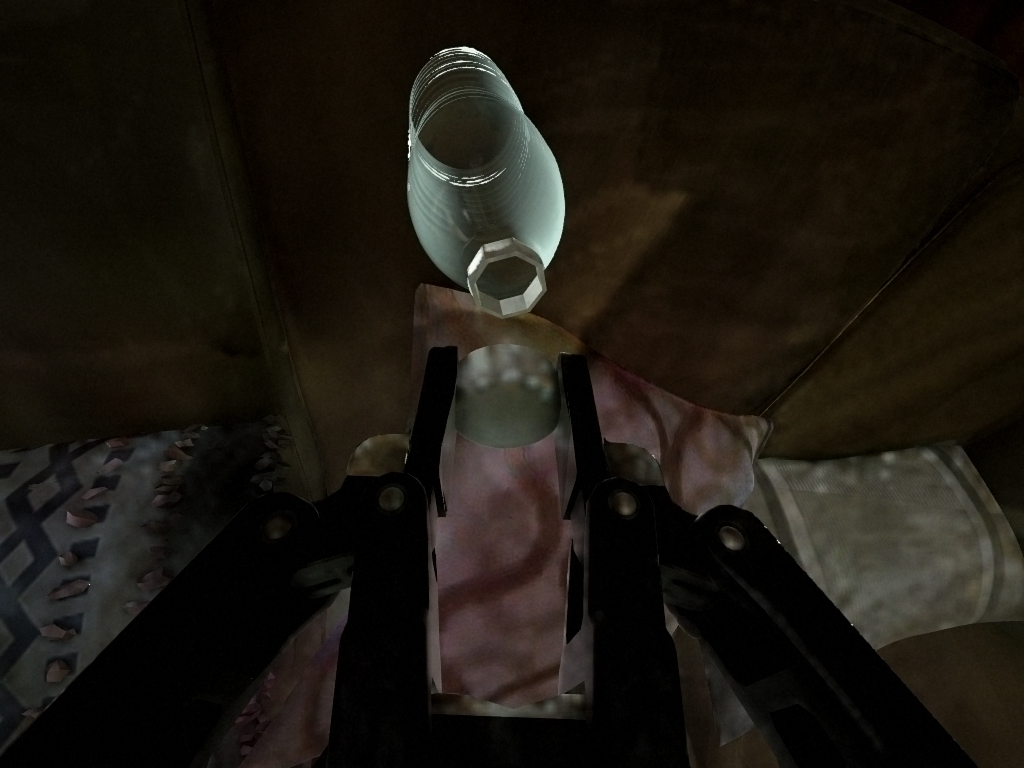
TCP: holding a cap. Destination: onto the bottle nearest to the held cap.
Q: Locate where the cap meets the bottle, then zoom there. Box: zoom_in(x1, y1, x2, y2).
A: zoom_in(330, 190, 620, 480)
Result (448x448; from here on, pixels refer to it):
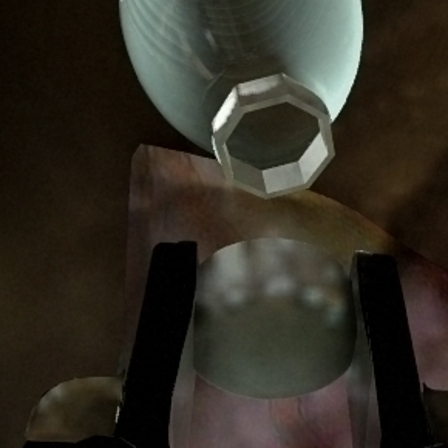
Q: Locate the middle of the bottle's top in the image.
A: [276, 150]
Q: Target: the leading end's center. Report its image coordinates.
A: [270, 299]
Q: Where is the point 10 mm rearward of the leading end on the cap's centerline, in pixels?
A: [270, 343]
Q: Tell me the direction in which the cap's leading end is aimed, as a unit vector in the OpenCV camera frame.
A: [-0.01, -0.73, 0.69]
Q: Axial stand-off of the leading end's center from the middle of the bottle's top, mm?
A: 32.5 mm
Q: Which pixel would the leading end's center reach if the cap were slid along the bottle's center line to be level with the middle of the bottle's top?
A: [249, 188]
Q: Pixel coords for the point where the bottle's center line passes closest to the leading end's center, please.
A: [303, 260]
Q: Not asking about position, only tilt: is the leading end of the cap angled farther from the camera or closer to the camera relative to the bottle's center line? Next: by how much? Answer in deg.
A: farther, 2°
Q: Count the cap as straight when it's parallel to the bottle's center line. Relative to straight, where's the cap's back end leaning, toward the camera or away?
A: It's leaning toward the camera.
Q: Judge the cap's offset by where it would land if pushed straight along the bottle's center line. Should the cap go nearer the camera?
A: Yes
